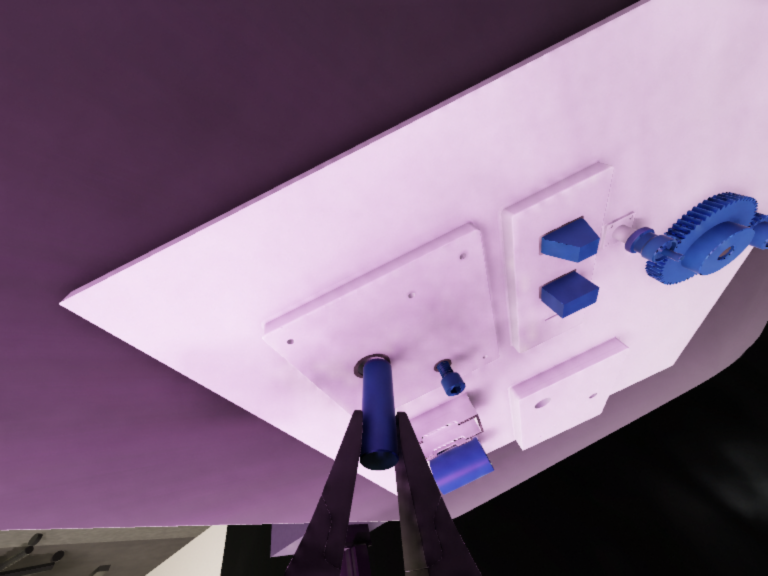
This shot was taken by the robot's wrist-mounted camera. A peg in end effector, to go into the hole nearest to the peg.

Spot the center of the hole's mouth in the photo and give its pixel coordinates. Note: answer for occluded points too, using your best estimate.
[372, 366]
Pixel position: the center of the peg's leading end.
[377, 367]
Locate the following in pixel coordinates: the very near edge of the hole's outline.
[369, 357]
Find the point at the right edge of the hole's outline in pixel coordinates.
[386, 362]
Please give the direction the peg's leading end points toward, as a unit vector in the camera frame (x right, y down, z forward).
[-0.04, -0.52, 0.86]
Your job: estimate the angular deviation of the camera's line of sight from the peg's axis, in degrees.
48 deg
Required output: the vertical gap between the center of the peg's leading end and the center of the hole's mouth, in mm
2.6 mm
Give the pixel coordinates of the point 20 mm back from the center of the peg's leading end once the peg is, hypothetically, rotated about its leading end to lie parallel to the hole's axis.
[387, 399]
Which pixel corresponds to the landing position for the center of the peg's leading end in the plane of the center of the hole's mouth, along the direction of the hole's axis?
[376, 364]
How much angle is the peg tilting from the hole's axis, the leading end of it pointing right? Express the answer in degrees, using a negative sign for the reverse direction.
12
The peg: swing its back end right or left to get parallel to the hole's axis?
right
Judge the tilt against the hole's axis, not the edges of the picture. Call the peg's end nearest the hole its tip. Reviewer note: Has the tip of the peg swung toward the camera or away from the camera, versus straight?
The tip has swung 8° away from the camera.
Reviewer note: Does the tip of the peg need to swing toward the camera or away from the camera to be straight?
The tip needs to swing 8° toward the camera.
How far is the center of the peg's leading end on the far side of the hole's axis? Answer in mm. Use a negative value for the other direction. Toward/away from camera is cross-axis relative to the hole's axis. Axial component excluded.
-1.2
